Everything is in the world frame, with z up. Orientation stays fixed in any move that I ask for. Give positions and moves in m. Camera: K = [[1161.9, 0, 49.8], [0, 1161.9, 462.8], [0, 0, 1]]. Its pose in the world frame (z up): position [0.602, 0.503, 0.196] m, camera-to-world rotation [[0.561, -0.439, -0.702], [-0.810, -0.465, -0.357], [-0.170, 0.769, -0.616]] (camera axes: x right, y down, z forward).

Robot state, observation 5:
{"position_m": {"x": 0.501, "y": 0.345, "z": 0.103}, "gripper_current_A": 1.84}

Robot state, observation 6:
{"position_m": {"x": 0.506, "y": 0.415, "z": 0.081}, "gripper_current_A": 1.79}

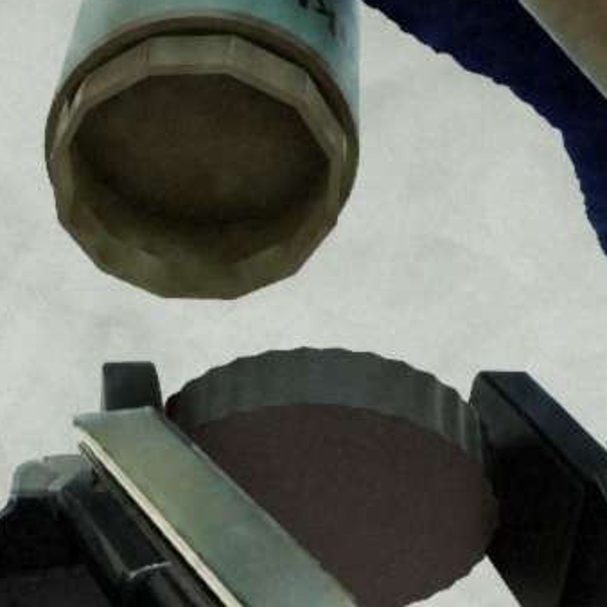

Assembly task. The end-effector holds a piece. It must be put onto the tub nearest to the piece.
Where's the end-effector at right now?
{"x": 0.506, "y": 0.415, "z": 0.081}
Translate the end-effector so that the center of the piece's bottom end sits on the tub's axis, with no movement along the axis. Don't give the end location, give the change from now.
{"x": 0.006, "y": 0.031, "z": 0.000}
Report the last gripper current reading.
1.79 A
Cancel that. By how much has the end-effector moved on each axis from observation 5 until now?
{"x": 0.005, "y": 0.070, "z": -0.022}
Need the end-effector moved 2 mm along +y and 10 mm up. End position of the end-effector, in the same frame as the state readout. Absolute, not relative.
{"x": 0.506, "y": 0.417, "z": 0.091}
